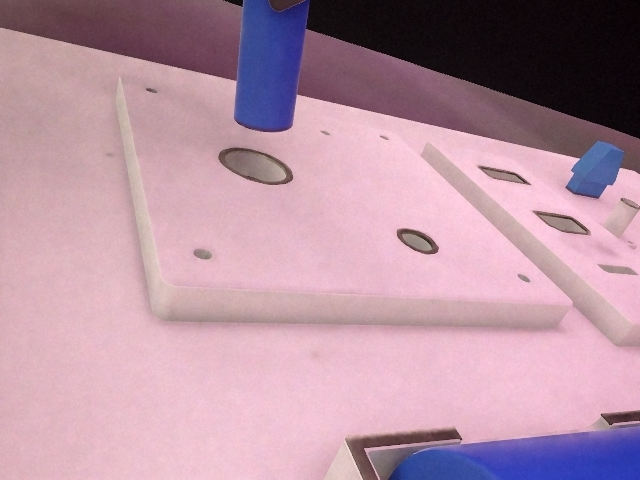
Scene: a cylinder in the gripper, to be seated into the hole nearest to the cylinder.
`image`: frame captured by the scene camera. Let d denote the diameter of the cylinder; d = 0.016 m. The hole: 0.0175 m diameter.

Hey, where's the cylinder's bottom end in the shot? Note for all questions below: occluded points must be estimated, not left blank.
(263, 122)
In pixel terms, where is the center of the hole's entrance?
(256, 165)
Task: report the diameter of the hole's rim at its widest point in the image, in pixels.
64 px
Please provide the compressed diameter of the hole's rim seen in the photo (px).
25 px
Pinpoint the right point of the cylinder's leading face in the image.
(292, 127)
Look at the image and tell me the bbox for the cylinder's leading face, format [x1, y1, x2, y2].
[233, 112, 292, 133]
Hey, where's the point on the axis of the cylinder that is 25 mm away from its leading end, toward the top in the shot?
(273, 25)
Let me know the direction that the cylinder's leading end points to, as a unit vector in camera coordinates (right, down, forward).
[-0.15, 0.86, 0.49]
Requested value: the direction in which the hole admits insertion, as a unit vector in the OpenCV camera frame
[-0.32, 0.82, 0.47]
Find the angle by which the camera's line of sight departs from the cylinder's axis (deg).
71 degrees
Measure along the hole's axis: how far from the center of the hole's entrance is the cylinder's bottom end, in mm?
12.6 mm
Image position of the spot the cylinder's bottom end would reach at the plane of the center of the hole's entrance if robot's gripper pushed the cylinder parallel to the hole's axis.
(250, 163)
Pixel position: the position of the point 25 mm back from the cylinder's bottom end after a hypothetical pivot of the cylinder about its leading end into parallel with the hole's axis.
(291, 29)
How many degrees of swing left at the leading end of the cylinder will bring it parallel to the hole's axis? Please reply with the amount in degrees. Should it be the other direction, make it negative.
10
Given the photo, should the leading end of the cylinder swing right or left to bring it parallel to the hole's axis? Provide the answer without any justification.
left
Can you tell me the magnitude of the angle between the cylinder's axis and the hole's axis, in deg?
10 degrees
